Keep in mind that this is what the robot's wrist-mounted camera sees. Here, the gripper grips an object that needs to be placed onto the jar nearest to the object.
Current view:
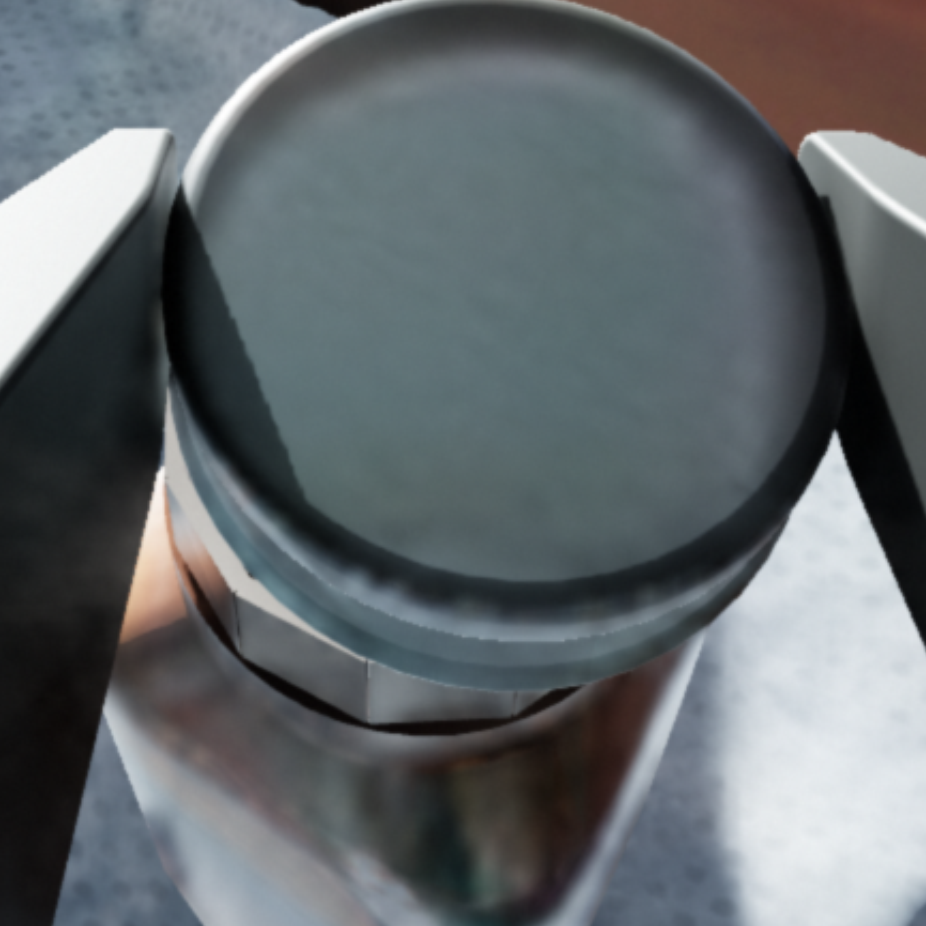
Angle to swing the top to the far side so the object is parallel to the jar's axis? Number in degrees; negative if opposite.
8

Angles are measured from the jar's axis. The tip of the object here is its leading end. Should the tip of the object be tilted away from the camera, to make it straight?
No

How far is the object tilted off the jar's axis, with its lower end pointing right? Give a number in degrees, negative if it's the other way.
-3

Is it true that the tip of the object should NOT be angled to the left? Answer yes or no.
yes
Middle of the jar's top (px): (418, 402)
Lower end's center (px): (485, 350)
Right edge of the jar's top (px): (683, 424)
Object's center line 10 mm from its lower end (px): (499, 279)
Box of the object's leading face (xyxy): [167, 85, 809, 693]
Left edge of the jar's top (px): (163, 381)
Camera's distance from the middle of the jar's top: 11.8 cm
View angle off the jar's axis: 32°
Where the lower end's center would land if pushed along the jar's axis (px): (481, 405)
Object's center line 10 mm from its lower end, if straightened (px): (492, 258)
